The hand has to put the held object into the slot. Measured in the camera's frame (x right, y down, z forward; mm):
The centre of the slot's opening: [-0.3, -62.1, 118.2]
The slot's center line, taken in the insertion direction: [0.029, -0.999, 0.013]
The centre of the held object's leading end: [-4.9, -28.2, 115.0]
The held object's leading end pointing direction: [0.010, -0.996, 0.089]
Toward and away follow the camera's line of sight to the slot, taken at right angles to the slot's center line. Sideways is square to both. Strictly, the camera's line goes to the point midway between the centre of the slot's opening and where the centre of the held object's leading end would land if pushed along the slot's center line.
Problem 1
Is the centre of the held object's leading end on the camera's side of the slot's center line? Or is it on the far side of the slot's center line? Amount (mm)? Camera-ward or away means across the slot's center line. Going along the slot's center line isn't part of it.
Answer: camera's side, 2.6 mm
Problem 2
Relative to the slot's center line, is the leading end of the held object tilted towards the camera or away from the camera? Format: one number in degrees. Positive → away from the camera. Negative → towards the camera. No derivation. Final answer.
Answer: +4.4
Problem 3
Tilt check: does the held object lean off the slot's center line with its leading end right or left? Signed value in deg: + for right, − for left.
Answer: -1.0
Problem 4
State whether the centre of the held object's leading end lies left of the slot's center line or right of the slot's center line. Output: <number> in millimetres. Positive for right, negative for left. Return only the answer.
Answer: -3.7
